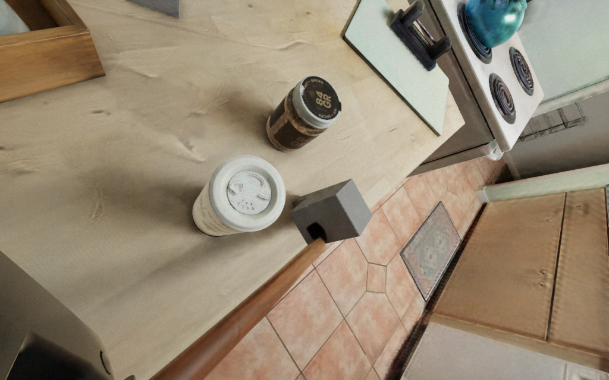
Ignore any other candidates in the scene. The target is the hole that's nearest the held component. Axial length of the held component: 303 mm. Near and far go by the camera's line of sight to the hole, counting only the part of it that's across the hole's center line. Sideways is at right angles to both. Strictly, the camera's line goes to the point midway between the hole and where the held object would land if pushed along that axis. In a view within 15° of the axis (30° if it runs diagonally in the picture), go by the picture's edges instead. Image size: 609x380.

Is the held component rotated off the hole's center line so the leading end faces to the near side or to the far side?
far side

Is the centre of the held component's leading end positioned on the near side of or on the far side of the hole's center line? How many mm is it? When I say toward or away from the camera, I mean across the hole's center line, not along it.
6.8 mm to the far side

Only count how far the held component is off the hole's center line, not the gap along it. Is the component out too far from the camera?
Yes

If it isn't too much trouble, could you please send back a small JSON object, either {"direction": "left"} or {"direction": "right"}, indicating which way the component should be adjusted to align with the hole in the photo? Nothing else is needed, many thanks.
{"direction": "left"}

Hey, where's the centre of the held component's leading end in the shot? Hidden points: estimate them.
[319, 244]

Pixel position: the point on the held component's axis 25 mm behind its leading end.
[306, 255]

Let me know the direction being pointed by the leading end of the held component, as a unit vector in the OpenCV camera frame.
[0.49, -0.21, 0.84]

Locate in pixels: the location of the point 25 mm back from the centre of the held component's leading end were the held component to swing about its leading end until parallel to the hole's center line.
[305, 260]

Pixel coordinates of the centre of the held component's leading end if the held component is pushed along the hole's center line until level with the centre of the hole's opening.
[320, 242]

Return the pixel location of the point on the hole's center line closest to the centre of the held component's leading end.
[315, 233]
